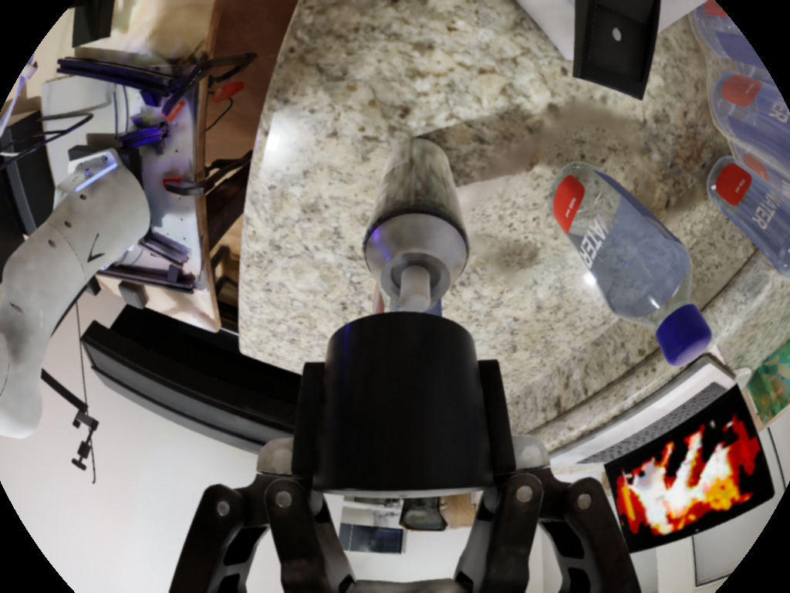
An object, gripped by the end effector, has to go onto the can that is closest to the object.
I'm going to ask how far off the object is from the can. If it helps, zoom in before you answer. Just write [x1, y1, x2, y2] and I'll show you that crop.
[330, 250, 560, 480]
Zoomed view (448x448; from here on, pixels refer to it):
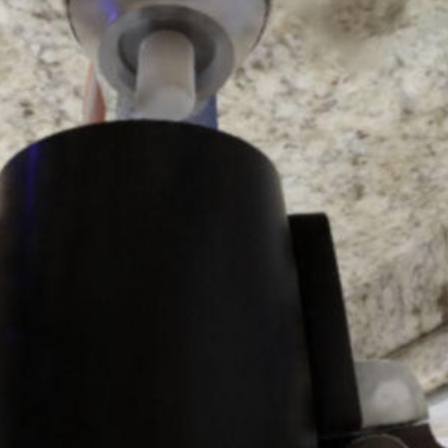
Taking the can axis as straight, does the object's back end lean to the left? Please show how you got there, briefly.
Leading end at (138, 205)
30 mm back along its center line: (141, 369)
If it were straight, that would be at (127, 364)
The difference has a component of 14.3 px to the right
At about 6.53 px/mm, that's 14.3 / 6.53 = 2.2 mm
Its back end leans asin(2.2 / 30) = 4° that way, so its leading end points to the left
So: no
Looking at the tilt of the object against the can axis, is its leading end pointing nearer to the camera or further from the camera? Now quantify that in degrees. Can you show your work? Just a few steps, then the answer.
If it were straight, the object would be seen about 55° from end-on
It's seen about 61° from end-on
Its back end leans 61 - 55 = 6° further from the camera, so its leading end points nearer to the camera
So: nearer, 6°
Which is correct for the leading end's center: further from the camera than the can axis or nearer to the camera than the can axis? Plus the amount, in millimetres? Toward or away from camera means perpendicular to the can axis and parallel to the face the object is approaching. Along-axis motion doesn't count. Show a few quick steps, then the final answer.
Leading end at (138, 205), can at (165, 106)
Gap along the axis ≈ 22.2 mm
Pushed straight on, it lands at (144, 115)
Its miss has a component of 10.4 px further from the camera
Scale that way ≈ 3.44 px/mm
Offset = 10.4 / 3.44 = 3.0 mm
So: further, 3.0 mm
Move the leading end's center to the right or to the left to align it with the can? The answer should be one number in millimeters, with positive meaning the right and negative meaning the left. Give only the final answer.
4.2
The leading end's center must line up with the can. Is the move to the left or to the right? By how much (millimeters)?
right, 4.2 mm
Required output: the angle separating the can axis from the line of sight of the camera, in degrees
45°
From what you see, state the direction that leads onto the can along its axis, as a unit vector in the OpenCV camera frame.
[0.07, -0.69, 0.72]
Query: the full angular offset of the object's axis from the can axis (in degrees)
7°
